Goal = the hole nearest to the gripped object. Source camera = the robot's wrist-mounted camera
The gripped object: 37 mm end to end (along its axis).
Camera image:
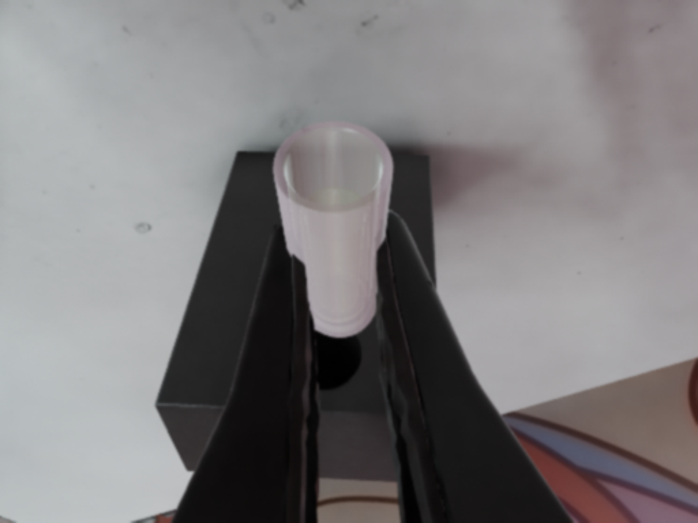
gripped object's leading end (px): (337, 299)
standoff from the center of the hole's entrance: 33.7 mm
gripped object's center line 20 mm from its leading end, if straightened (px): (333, 215)
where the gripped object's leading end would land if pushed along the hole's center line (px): (343, 398)
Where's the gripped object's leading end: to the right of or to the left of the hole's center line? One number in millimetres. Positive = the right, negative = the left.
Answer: +3.8
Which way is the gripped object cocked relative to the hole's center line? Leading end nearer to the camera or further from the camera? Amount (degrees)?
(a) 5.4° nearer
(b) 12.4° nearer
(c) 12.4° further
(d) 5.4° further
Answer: c
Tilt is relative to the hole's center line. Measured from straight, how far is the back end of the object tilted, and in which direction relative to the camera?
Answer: 12.4°, toward the camera
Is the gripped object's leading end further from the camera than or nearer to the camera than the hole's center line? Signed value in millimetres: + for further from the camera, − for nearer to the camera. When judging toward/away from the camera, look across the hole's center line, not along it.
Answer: -11.9
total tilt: 12.4°
